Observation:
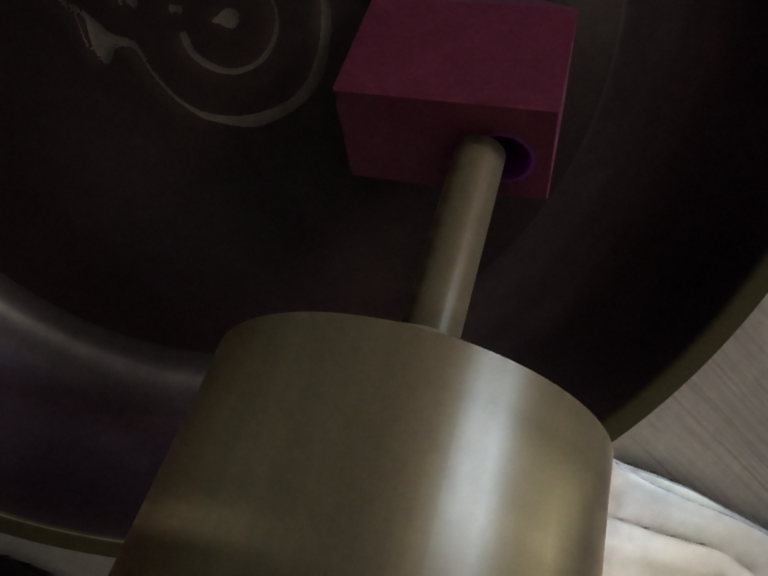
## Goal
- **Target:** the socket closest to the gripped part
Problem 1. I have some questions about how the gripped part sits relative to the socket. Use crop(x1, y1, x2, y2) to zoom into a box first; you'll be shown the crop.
crop(370, 60, 630, 320)
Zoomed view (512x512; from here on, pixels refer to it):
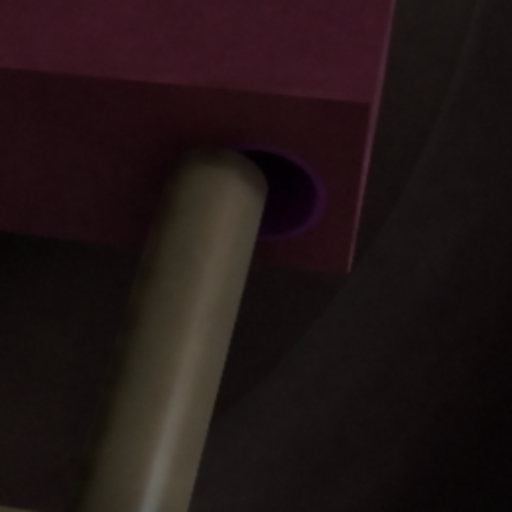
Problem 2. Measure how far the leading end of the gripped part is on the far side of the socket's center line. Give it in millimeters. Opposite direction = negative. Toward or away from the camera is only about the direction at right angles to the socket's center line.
-0.5
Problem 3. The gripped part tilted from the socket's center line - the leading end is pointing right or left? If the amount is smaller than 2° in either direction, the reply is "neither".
neither
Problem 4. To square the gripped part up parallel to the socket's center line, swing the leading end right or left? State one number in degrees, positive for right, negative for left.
-0.9
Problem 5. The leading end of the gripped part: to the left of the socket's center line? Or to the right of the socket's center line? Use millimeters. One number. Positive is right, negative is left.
-4.1
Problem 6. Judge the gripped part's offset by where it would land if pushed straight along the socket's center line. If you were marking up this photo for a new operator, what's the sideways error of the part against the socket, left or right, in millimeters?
Left, 4.1 mm
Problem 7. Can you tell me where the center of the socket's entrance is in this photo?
(257, 194)
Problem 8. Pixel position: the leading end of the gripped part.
(217, 184)
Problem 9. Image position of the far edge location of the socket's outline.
(247, 233)
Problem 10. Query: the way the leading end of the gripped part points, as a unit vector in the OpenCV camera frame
[0.27, -0.82, 0.50]
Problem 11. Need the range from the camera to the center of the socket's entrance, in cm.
13.7 cm
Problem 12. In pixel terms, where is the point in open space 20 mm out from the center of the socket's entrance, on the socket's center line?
(220, 352)
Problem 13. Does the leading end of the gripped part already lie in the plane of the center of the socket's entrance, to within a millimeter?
yes
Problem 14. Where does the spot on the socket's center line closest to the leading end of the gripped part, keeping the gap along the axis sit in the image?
(256, 196)
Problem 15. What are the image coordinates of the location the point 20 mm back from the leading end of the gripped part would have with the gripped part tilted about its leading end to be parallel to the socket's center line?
(176, 341)
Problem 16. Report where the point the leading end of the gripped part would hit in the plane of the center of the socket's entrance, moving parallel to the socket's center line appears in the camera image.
(217, 181)
